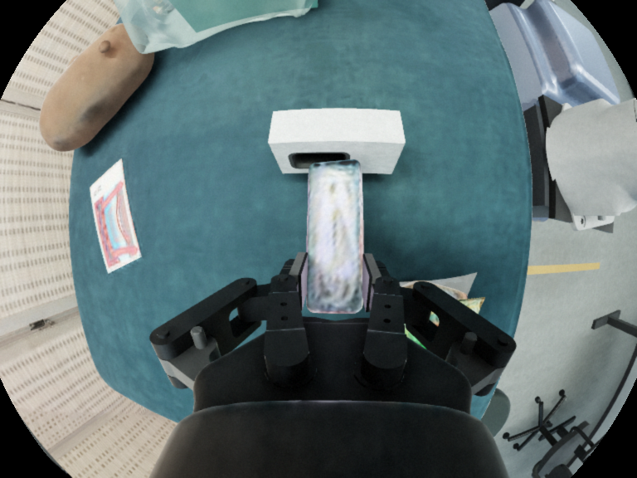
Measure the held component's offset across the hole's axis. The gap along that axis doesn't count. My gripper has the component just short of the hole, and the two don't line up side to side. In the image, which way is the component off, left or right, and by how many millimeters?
Right, 11.7 mm
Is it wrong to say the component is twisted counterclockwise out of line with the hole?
No
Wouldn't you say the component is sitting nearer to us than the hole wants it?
No
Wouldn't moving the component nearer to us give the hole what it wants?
Yes
